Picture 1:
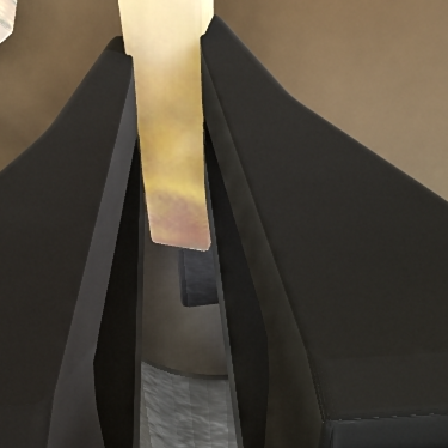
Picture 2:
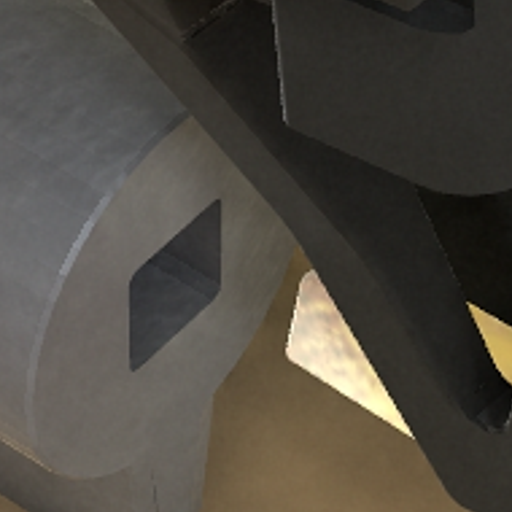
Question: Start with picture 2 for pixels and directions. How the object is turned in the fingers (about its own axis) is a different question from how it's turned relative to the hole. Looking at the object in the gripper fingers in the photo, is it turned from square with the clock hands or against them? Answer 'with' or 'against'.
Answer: with
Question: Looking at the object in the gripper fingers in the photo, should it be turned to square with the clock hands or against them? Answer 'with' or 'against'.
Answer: against
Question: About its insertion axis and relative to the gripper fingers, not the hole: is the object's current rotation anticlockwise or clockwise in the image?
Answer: clockwise
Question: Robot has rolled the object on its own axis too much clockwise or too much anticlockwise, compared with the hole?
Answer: clockwise
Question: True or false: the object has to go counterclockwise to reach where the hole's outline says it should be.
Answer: True.
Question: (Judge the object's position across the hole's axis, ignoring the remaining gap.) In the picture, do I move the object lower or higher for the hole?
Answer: Move it lower in the picture.
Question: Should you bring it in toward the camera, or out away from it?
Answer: In toward the camera
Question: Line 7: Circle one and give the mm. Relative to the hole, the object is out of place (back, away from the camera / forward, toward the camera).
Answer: Back, away from the camera, 0.7 mm
